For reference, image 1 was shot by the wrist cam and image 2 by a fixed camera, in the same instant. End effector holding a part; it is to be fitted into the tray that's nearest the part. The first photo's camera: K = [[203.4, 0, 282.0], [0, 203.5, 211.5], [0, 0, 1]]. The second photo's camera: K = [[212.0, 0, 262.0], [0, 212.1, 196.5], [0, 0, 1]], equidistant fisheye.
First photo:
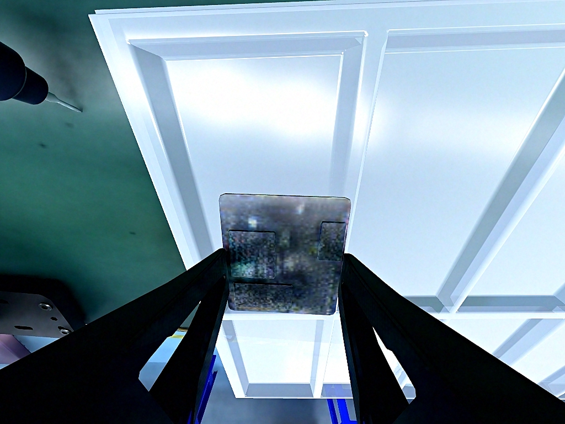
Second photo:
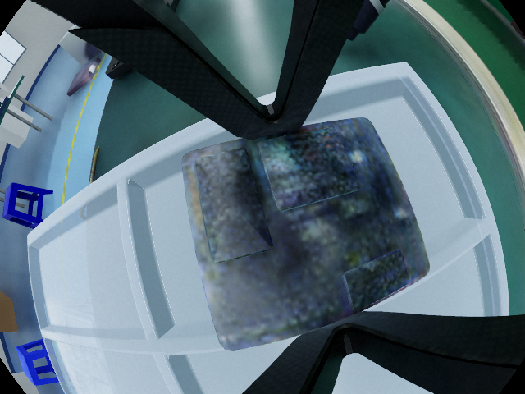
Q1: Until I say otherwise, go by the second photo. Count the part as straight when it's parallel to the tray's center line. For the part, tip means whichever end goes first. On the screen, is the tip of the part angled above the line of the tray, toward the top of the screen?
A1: No
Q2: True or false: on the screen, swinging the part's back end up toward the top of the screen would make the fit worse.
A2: True
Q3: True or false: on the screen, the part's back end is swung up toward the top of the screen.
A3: True
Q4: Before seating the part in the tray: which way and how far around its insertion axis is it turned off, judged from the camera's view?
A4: clockwise 3°
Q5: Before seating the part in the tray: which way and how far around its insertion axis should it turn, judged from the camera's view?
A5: counterclockwise 3°
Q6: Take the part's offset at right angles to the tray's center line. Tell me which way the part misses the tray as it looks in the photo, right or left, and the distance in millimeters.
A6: Right, 2 millimeters
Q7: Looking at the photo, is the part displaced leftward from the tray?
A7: No
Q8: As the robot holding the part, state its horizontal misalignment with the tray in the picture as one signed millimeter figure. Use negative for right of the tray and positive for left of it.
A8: -2 mm
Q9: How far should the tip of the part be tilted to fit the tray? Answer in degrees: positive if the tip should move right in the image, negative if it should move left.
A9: +10°
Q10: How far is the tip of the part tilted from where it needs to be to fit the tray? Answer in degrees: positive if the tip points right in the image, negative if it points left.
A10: -10°
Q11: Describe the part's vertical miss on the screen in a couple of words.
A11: Too far down
